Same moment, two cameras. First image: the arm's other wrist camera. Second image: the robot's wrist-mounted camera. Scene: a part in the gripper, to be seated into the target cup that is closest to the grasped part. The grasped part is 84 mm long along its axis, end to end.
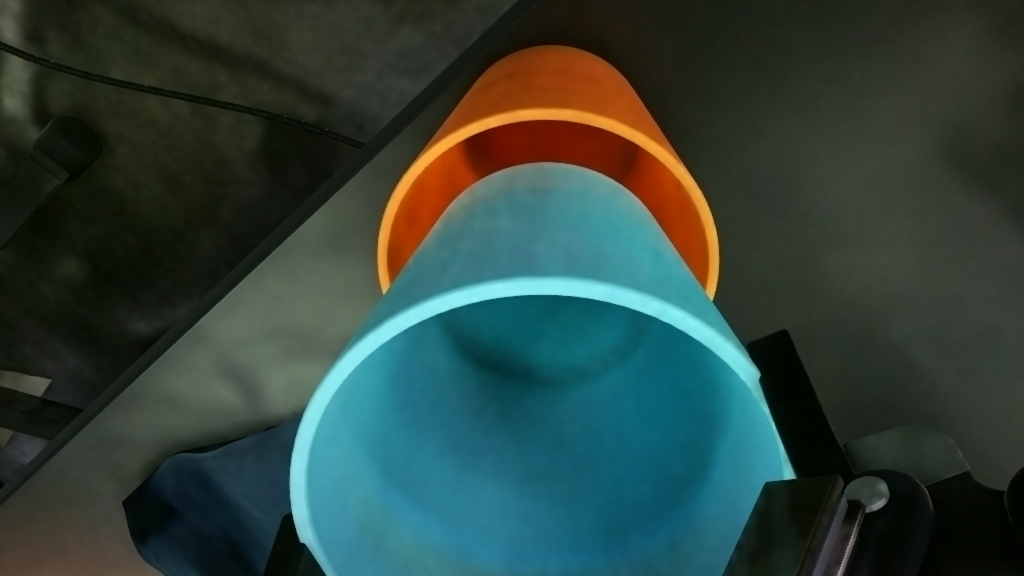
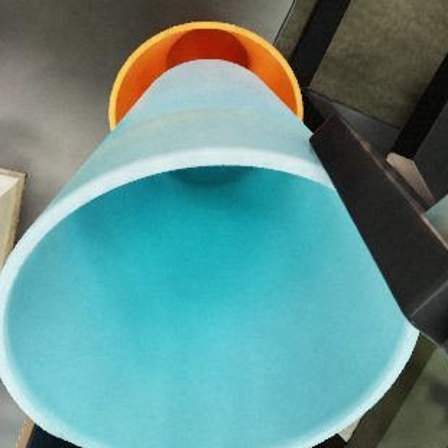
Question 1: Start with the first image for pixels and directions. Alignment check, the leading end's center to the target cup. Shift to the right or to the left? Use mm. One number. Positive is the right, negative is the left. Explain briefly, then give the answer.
Leading end at (546, 276), target cup at (547, 270)
Gap along the axis ≈ 4.4 mm
Pushed straight in, it lands at (546, 266)
Its miss has a component of 0.3 px to the left
Scale that way ≈ 4.34 px/mm
Offset = 0.3 / 4.34 = 0.1 mm
=> 0.1
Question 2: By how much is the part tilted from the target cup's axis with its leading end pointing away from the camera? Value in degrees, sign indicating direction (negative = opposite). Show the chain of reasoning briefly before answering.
Leading end at (546, 276)
50 mm back along its center line: (544, 393)
If it were straight, that would be at (541, 411)
The difference has a component of 17.2 px nearer to the camera
At about 4.37 px/mm, that's 17.2 / 4.37 = 3.9 mm
Its tail end leans asin(3.9 / 50) = 4° that way, so its leading end points further from the camera
=> 4
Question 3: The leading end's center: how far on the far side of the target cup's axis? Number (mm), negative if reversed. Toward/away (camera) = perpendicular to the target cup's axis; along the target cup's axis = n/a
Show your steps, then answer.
The first image: leading end at (546, 276), target cup at (547, 270)
The second image: leading end at (208, 124), target cup at (207, 118)
Let g be the gap along the axis, d the offset away from the first image's camera, and s the offset to the right in the first image
s ≈ -0.1 mm
In the first image it looks 1.3 mm out along the axis: 0.49 g + 0.87 d = 1.3
In the second image it looks 2.5 mm out along the axis: 0.38 g - 0.86 d + 0.35 s = 2.5
Solving: g = 4.4 mm, d = -1.0 mm
=> -1.0
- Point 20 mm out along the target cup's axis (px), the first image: (545, 316)
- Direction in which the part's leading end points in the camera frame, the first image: [0.04, -0.44, 0.90]
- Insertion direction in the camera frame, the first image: [0.05, -0.51, 0.86]
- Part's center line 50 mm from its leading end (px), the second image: (211, 211)
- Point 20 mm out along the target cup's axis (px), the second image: (207, 139)
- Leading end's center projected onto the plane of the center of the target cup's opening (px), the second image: (208, 120)
